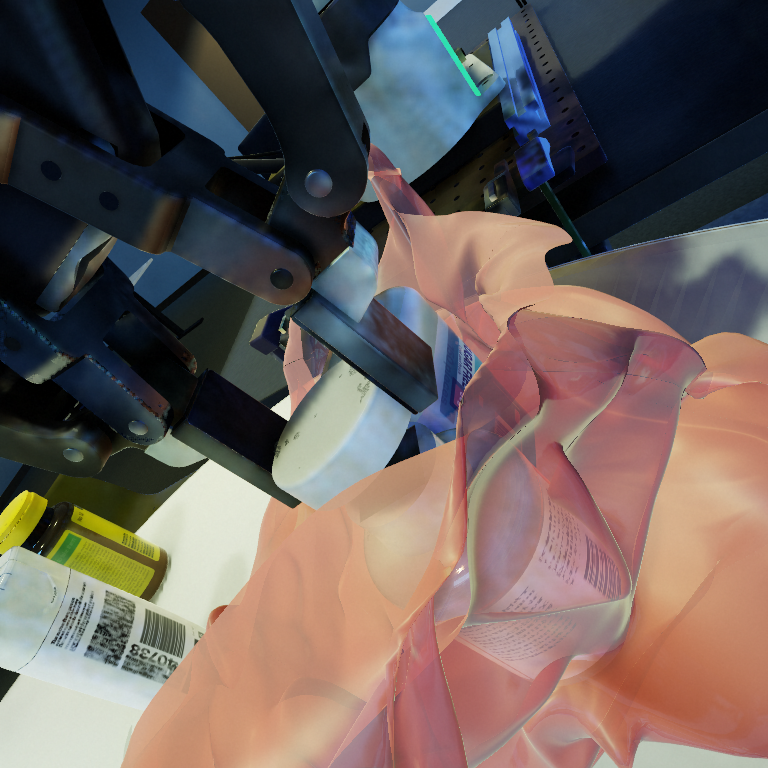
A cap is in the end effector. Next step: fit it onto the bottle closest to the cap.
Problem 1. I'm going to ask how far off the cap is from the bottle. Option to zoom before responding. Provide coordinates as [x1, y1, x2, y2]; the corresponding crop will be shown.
[230, 310, 510, 590]
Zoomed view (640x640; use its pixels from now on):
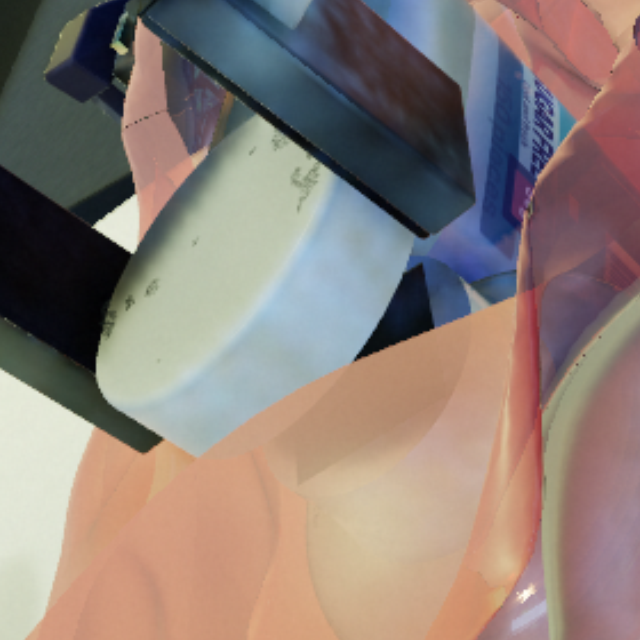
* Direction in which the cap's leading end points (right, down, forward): [0.71, 0.57, 0.41]
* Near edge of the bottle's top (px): [433, 426]
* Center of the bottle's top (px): [361, 370]
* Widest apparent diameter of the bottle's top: 274 px
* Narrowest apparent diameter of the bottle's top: 164 px
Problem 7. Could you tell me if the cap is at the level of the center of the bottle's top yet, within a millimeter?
No
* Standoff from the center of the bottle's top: 13.7 mm
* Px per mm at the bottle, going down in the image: 8.8
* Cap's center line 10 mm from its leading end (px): [219, 246]
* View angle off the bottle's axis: 53°
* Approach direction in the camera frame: [0.64, 0.57, 0.52]
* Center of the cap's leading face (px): [289, 296]
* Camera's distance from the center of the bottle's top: 14.6 cm
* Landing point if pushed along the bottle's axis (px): [368, 357]
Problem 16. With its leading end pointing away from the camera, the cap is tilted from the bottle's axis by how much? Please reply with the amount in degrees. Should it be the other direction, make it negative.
-7
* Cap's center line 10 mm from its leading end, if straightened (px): [225, 246]
